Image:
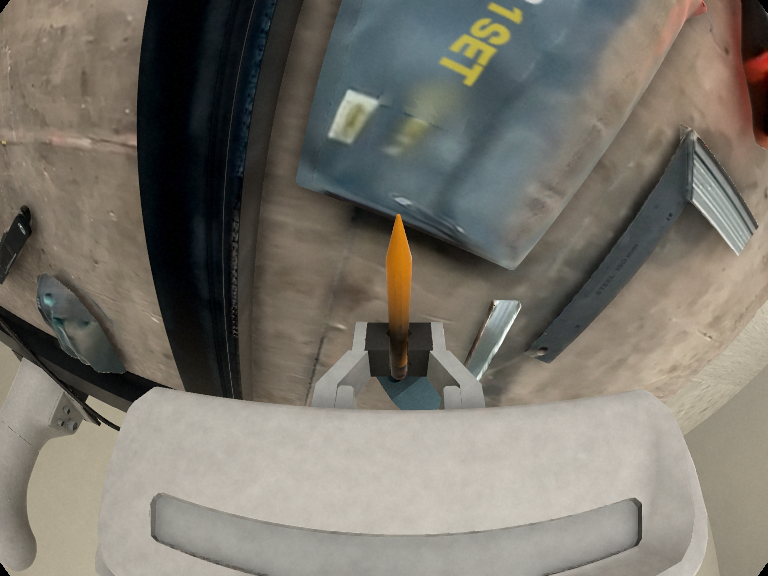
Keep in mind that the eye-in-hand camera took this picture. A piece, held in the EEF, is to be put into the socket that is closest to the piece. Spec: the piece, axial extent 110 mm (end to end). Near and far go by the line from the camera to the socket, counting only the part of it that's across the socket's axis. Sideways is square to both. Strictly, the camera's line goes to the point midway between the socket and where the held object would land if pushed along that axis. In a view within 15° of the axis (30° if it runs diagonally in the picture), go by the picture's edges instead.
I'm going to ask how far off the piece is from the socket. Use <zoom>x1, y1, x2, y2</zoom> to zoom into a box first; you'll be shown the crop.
<zoom>340, 310, 440, 410</zoom>
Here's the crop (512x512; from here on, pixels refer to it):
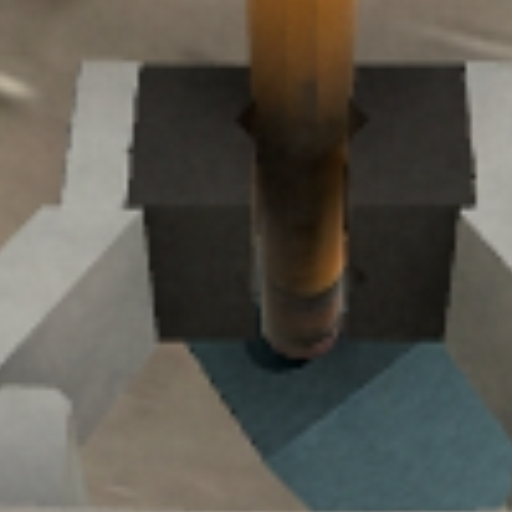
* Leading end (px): [301, 329]
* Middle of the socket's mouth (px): [289, 328]
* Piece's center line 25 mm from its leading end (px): [301, 229]
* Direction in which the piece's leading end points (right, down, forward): [0.04, 0.61, 0.80]
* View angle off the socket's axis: 41°
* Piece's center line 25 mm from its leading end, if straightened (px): [193, 197]
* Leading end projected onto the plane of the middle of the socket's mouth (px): [311, 342]
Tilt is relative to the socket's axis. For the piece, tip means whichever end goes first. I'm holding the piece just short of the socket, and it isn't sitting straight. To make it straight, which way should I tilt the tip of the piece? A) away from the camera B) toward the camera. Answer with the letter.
B
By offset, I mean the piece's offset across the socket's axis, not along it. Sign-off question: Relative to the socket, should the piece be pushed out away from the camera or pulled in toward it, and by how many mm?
Out away from the camera, 3.6 mm
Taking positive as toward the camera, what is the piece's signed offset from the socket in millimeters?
+3.6 mm
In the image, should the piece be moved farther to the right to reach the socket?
No
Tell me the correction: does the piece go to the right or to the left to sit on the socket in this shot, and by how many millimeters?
To the left, 0.9 millimeters
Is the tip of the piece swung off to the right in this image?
No.
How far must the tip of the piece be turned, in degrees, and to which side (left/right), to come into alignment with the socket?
14 degrees, right
